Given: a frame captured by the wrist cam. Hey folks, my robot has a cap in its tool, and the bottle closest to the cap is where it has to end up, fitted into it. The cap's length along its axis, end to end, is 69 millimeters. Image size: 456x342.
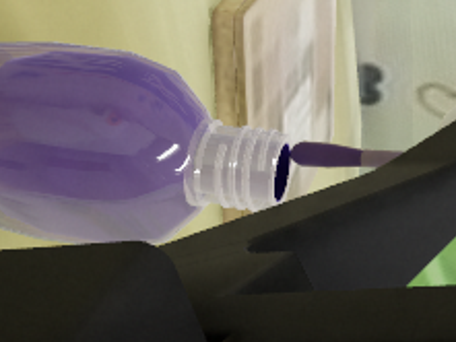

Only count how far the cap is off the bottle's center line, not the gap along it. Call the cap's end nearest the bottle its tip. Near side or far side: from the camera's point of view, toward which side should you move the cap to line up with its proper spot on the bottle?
Far side
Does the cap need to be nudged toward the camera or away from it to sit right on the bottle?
Away from it
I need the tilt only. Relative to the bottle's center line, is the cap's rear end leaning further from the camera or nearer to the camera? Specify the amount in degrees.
nearer, 22.3 deg
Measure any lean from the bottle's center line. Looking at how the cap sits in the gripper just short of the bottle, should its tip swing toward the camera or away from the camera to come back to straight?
Its tip should swing 22.3° toward the camera.
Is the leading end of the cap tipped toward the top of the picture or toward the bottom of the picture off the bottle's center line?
down
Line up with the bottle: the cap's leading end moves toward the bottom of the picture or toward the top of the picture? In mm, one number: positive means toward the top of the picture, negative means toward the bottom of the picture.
-3.2
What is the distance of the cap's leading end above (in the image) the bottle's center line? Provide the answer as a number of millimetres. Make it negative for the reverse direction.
3.2
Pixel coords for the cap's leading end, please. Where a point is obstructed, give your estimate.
[295, 153]
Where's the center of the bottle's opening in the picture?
[283, 172]
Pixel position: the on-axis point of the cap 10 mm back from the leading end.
[351, 157]
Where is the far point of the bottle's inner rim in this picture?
[290, 172]
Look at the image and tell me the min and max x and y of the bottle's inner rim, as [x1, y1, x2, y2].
[274, 143, 291, 201]
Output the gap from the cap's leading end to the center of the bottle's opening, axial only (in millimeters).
2.0 mm
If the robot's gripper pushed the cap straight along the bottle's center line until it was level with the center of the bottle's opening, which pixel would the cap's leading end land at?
[283, 151]
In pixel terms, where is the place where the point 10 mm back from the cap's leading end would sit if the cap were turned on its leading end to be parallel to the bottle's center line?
[360, 161]
